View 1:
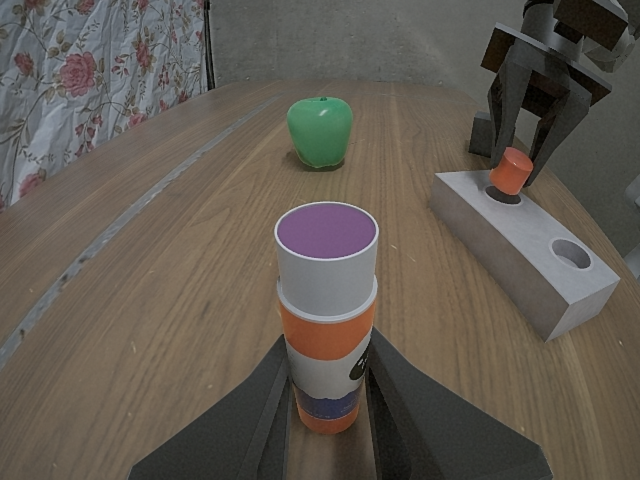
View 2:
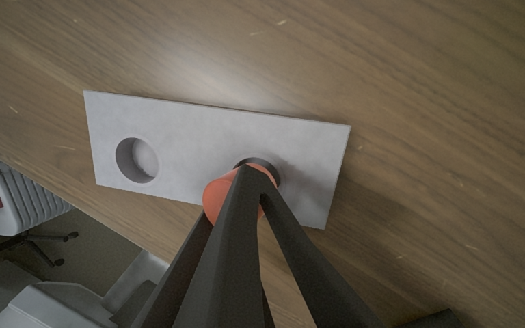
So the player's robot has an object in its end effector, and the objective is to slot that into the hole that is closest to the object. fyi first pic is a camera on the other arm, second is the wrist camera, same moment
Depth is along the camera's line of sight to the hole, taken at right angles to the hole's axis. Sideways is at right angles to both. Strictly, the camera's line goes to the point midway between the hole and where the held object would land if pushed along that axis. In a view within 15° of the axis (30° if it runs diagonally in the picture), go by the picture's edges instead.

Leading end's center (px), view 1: [504, 182]
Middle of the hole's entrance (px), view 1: [503, 194]
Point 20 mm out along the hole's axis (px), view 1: [509, 171]
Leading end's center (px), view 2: [253, 187]
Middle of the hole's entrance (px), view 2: [254, 182]
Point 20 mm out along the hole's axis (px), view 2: [246, 197]
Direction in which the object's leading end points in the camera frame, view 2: [0.44, -0.26, 0.86]
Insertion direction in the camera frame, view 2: [0.15, -0.27, 0.95]
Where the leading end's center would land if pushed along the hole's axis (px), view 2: [257, 180]
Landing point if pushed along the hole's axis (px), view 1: [501, 194]
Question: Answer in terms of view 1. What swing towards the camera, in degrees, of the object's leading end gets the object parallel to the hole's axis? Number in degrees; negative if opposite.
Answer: 9.2
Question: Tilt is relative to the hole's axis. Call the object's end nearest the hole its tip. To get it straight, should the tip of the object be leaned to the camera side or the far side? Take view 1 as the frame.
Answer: Lean it 9.2° to the camera side.
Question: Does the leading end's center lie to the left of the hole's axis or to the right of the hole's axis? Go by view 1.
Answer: Left
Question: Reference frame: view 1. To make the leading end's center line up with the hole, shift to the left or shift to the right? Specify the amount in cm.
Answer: Right, 0.18 cm
